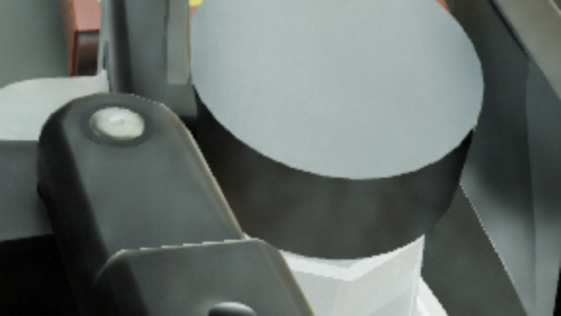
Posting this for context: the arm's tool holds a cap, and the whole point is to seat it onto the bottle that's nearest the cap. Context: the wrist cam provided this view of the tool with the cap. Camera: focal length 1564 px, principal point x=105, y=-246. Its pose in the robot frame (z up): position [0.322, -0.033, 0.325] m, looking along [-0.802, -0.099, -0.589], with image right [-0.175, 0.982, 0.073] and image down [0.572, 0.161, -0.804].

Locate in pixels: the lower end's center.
x=316, y=139
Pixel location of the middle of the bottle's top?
x=312, y=178
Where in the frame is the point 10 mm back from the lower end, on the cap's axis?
x=330, y=72
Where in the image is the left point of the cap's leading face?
x=179, y=103
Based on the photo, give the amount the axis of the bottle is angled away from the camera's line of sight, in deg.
40 degrees
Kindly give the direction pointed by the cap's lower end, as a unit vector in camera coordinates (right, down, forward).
[-0.06, 0.81, 0.58]
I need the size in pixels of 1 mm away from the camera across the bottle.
7.6
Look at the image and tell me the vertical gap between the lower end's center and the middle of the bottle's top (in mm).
1.9 mm
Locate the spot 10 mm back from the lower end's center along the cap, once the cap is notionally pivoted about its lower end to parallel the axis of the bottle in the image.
x=332, y=73
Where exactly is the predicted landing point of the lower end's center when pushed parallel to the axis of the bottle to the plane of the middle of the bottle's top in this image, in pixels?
x=314, y=151
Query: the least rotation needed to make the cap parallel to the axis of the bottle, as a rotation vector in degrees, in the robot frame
[-1, 0, 0]
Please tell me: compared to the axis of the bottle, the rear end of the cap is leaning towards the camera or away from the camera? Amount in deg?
0 degrees
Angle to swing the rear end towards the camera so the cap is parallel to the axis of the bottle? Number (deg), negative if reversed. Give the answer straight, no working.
0
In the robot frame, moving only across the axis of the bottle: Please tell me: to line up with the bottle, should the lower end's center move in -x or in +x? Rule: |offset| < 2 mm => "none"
+x
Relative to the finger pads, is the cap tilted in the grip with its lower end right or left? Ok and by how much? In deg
0 degrees
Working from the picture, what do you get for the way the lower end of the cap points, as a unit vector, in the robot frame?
[0.01, 0.01, -1.00]
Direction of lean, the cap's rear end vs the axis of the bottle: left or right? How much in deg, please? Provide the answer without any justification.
Left, 1 degree
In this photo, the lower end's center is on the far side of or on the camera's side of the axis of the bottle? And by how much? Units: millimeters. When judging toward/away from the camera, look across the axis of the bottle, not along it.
Far side, 3.5 mm
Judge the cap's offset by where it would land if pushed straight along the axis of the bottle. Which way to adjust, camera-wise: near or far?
Near.
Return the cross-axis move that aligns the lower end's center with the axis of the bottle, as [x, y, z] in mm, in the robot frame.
[3.6, 0.0, 0.0]
